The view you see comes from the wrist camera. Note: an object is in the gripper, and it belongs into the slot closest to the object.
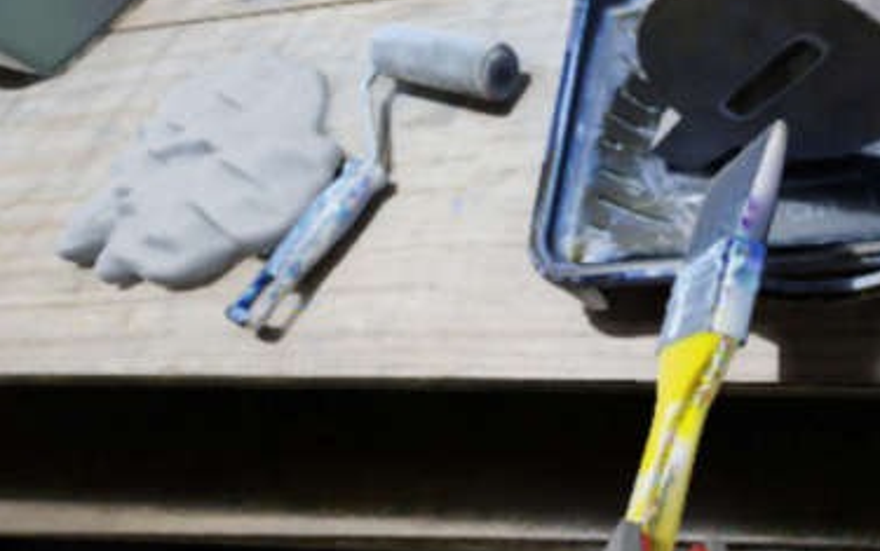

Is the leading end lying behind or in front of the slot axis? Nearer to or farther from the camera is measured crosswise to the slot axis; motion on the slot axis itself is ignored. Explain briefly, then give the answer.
Leading end at (747, 153), slot at (768, 81)
Gap along the axis ≈ 24.1 mm
Pushed straight in, it lands at (763, 96)
Its miss has a component of 15.2 px away from the viewer
Scale that way ≈ 1.77 px/mm
Offset = 15.2 / 1.77 = 8.6 mm
So: behind
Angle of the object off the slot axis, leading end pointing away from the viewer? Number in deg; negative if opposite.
1
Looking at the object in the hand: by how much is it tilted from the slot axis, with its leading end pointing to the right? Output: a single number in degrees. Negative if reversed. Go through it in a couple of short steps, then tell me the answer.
Leading end at (747, 153)
50 mm back along its center line: (711, 292)
If it were straight, that would be at (707, 292)
The difference has a component of 3.4 px to the right
At about 3.4 px/mm, that's 3.4 / 3.4 = 1.0 mm
Its back end leans asin(1.0 / 50) = 1° that way, so its leading end points to the left
So: -1
